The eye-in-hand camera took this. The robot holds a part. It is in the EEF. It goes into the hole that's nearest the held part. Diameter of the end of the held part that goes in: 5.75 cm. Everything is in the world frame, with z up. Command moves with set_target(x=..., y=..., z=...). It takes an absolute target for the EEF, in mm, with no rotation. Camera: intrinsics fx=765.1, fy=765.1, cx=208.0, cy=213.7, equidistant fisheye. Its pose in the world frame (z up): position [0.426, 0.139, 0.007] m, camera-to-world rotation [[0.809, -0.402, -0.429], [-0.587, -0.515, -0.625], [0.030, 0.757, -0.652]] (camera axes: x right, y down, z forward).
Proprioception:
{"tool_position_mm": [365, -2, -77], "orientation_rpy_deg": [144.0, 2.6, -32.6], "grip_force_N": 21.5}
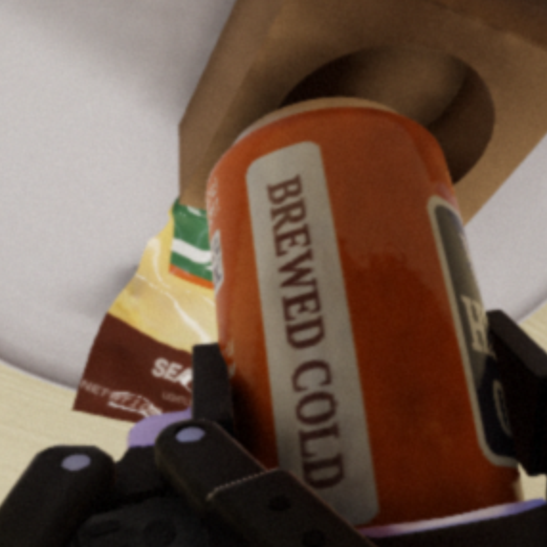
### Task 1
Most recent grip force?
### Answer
21.5 N
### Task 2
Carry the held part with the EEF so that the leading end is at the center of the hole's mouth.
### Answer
set_target(x=379, y=-11, z=-82)
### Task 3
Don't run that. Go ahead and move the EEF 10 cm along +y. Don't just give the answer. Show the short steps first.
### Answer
Now at [365, -2, -77]
Move by [0, 100, 0]
x: 365 + 0 = 365
y: -2 + 100 = 98
z: -77 + 0 = -77
Answer: set_target(x=365, y=98, z=-77)
